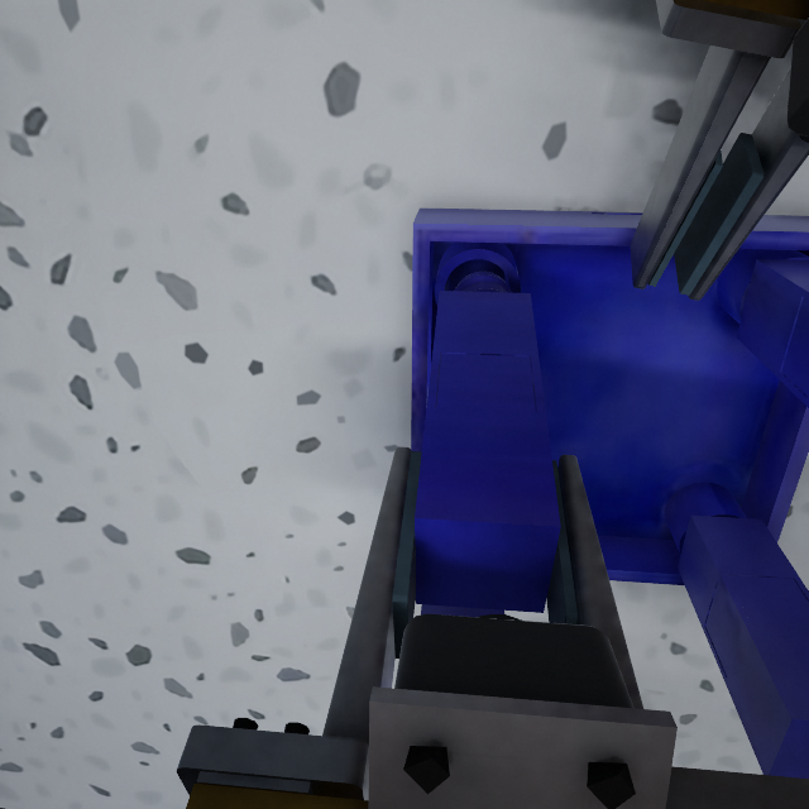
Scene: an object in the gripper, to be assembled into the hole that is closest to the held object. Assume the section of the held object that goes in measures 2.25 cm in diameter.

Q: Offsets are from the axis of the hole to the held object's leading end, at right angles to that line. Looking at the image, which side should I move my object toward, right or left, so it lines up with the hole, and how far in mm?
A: Left, 1.8 mm

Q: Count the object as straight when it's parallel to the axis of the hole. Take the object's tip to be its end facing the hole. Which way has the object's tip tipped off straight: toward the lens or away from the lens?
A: Toward the lens, by 11°.

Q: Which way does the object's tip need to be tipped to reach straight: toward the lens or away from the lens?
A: Away from the lens, by 11°.
